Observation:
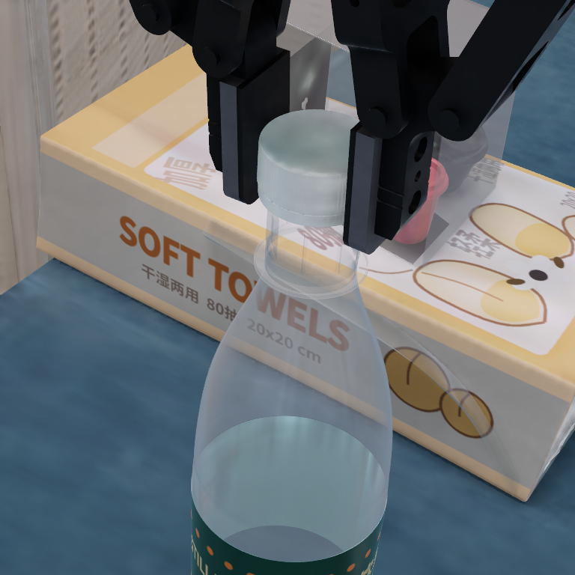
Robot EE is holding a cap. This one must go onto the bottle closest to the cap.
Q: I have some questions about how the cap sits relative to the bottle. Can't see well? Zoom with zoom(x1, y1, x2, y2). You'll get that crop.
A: zoom(230, 120, 400, 290)
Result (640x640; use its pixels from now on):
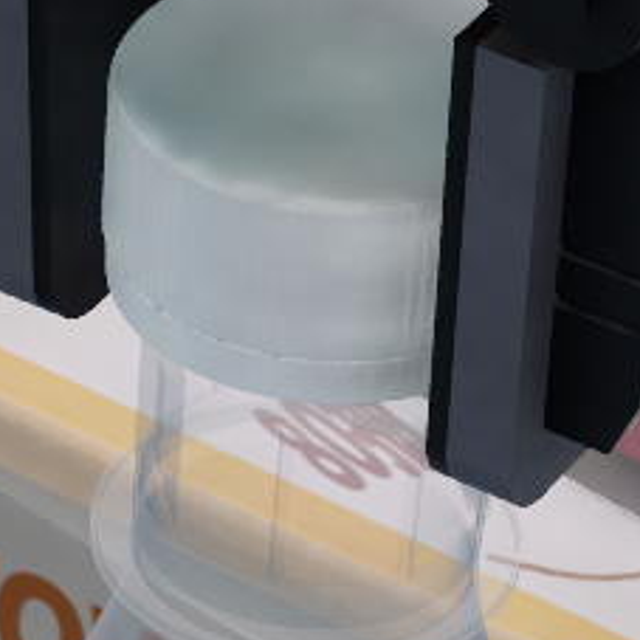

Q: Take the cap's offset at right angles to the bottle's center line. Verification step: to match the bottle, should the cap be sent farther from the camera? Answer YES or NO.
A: NO

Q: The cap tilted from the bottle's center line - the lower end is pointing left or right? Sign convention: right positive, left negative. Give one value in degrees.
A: +1

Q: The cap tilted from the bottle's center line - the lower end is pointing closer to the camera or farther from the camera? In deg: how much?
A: farther, 1°

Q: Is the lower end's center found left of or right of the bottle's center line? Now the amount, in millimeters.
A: left, 0.4 mm

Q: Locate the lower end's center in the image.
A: (324, 276)

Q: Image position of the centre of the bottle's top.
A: (325, 330)

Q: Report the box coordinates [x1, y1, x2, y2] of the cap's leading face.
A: [105, 153, 541, 407]

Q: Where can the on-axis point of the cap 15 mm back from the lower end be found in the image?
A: (337, 94)

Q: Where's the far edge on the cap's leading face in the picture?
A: (335, 154)

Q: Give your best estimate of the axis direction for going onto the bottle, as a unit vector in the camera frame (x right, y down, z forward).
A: [-0.06, 0.78, 0.62]

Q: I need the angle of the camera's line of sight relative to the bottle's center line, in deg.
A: 55°

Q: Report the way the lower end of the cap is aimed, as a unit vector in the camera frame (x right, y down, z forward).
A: [-0.05, 0.77, 0.63]

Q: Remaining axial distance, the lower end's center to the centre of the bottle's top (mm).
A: 2.9 mm

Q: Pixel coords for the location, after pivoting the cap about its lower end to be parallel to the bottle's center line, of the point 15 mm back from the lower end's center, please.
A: (341, 93)

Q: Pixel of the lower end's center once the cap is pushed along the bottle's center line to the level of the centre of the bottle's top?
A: (321, 310)
